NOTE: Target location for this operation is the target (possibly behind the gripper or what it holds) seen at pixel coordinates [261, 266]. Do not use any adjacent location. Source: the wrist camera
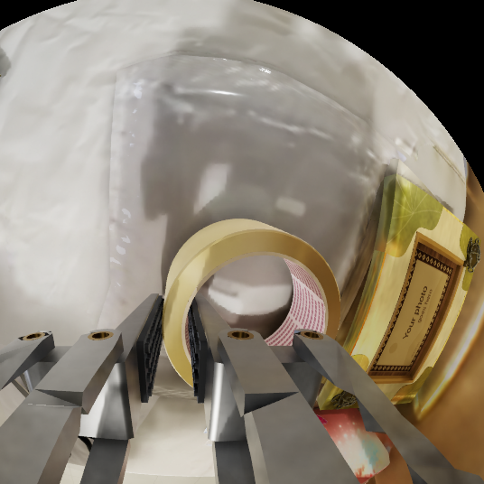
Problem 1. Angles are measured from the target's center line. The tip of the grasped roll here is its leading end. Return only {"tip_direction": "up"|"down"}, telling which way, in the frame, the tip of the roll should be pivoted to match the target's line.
{"tip_direction": "up"}
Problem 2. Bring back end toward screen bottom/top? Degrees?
Toward screen bottom, 3°
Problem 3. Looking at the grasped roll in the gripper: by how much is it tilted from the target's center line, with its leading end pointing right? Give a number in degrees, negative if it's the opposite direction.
3
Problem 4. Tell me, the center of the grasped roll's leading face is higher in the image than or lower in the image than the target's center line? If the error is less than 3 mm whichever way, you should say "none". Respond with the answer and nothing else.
lower
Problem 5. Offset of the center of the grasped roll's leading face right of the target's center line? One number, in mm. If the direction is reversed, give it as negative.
-14
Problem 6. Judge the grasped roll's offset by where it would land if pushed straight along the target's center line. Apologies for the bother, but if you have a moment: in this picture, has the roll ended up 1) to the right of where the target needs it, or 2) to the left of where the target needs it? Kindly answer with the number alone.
2
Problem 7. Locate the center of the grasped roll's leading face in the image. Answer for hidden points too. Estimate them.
(241, 297)
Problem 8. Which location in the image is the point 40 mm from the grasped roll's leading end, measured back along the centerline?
(259, 326)
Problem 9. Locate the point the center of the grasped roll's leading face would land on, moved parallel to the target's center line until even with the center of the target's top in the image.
(238, 293)
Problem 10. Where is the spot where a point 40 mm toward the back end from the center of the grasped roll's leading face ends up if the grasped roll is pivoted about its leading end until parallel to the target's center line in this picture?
(263, 330)
